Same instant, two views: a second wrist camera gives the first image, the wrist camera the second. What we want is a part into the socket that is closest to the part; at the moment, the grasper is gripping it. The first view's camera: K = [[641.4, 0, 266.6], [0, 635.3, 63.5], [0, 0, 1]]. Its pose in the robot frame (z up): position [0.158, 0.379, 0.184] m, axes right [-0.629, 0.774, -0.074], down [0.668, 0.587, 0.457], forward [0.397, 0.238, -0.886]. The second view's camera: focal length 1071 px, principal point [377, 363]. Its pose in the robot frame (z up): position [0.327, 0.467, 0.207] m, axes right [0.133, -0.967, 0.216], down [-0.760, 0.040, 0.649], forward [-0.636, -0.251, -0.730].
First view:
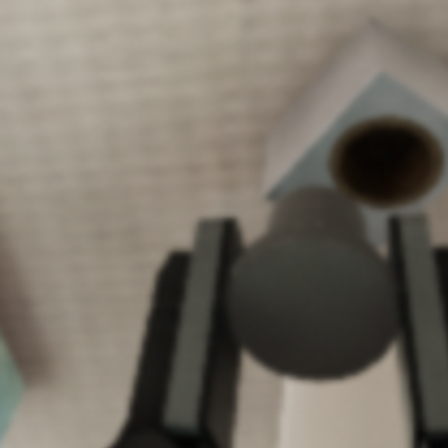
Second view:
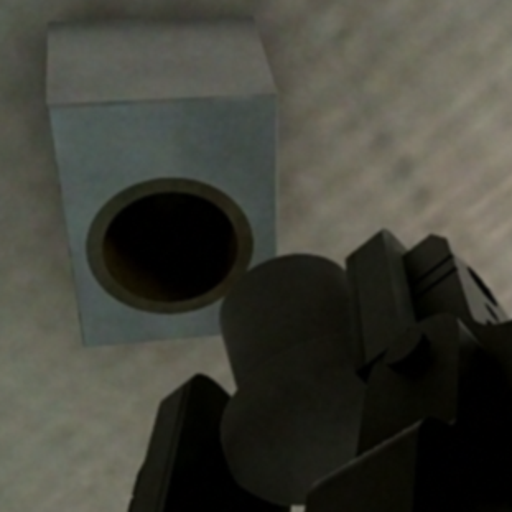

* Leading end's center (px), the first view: [316, 226]
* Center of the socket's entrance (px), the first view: [385, 164]
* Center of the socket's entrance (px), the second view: [171, 249]
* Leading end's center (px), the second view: [285, 302]
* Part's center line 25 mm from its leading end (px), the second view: [333, 425]
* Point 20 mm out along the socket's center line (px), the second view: [180, 321]
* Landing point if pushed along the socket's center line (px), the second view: [261, 206]
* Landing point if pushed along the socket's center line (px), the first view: [317, 152]
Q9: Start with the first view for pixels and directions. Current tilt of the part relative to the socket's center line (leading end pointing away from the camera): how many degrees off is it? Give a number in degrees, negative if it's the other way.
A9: 8.7
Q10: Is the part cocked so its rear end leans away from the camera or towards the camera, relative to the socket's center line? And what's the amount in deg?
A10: Towards, 8.7°
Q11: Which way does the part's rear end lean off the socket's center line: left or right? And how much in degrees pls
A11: Left, 0.7°
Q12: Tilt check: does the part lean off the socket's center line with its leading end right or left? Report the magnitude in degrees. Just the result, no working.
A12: Right, 0.7°
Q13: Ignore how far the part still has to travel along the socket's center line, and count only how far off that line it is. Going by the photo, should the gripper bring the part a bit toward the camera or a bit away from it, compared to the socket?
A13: A bit away from the camera, 5 mm.
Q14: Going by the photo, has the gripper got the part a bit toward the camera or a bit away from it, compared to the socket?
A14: A bit toward the camera, 5 mm.
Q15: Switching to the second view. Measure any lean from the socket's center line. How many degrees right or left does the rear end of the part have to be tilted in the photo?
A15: 5.5° left.
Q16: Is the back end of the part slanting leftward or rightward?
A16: It slants rightward.
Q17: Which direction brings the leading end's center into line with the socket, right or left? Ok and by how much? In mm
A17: Left, 16 mm
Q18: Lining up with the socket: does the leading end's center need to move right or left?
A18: Left
